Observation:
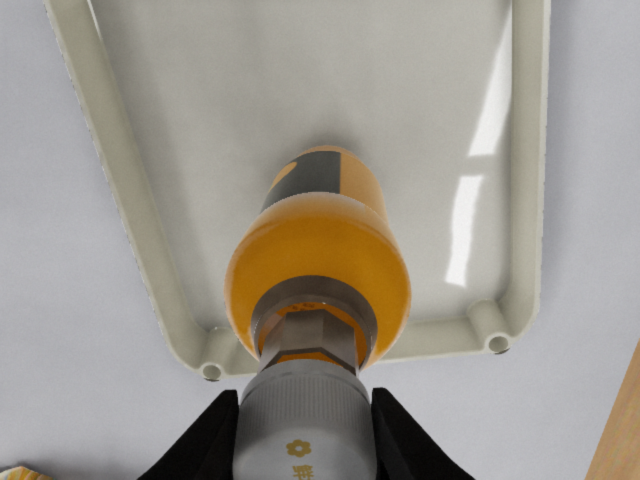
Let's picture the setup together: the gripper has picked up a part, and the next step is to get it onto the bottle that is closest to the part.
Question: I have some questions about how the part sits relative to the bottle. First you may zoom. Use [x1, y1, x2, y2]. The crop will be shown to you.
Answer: [240, 260, 460, 480]
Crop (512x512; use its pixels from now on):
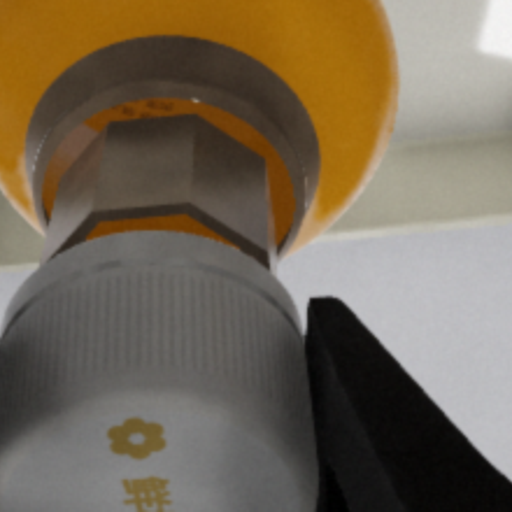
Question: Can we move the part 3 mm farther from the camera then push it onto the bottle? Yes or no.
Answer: No. That move goes the wrong way. Swing the part's rear end 4° left and 2° closer to the camera, pivoting on its leading end. Move the part 3 mm closer to the camera. Then guide it straight on.
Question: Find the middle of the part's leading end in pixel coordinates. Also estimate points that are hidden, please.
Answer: (151, 344)
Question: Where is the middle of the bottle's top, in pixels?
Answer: (159, 299)
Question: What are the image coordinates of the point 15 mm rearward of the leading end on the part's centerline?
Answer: (151, 471)
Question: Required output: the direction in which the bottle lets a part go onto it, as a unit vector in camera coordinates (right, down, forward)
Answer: [0.05, -0.43, 0.90]
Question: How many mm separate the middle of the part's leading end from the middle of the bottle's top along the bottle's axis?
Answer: 4 mm
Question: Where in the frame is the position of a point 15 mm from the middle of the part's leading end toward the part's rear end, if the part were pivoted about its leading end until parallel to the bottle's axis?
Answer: (139, 466)
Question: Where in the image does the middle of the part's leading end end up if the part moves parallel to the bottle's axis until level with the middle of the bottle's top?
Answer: (154, 320)
